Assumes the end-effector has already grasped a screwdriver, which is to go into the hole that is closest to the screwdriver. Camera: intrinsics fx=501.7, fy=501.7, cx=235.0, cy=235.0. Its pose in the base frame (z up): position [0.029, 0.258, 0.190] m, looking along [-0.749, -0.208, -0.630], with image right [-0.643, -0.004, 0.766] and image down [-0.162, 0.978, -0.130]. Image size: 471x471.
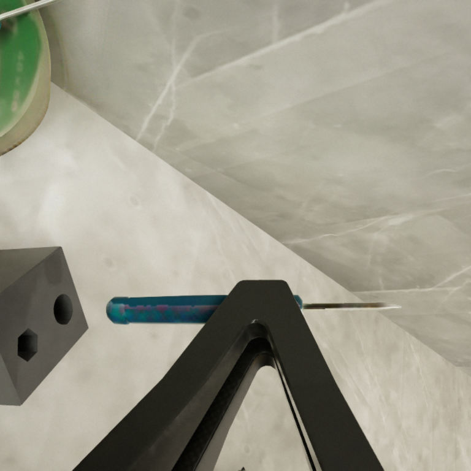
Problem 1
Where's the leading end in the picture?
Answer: [108, 310]
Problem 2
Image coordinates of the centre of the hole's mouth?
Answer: [63, 309]
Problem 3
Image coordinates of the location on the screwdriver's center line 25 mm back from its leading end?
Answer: [192, 309]
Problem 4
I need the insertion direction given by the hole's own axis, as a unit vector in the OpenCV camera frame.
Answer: [-0.96, 0.06, 0.29]
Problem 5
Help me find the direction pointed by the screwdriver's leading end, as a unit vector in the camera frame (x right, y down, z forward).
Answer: [-0.98, 0.04, 0.20]
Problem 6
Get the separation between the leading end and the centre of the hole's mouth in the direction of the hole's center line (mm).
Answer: 15
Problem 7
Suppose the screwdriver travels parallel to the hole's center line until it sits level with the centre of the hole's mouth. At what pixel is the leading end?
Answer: [63, 311]
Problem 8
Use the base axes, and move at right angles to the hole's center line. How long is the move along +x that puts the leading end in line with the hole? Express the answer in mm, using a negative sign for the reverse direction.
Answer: 0
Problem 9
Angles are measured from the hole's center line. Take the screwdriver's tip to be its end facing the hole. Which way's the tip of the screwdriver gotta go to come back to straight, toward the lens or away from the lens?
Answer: Away
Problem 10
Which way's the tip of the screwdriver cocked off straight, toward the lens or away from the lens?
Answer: Toward
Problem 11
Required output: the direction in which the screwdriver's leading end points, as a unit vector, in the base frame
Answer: [0.47, 0.00, -0.88]
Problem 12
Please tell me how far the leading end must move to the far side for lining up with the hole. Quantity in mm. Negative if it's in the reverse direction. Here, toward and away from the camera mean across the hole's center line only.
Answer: 0
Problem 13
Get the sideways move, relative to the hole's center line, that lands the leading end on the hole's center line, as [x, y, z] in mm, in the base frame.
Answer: [-0.1, -0.4, 0.0]
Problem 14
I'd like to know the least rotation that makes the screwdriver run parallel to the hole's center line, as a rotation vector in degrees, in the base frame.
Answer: [0, 5, 0]
